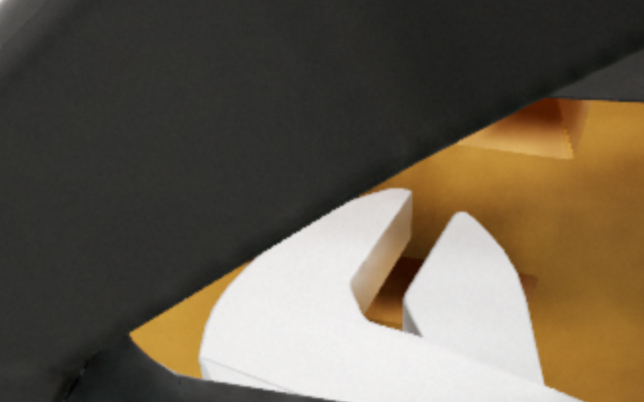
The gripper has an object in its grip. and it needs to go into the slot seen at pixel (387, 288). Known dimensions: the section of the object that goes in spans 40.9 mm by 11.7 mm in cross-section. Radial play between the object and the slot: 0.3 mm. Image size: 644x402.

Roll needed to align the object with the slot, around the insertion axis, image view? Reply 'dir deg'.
cw 8
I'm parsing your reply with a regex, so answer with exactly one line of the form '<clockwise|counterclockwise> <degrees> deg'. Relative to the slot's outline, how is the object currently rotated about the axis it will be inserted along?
counterclockwise 8 deg
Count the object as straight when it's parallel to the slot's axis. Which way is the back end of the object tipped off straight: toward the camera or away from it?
The back end is tipped away from the camera.
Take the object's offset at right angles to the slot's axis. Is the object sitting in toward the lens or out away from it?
in
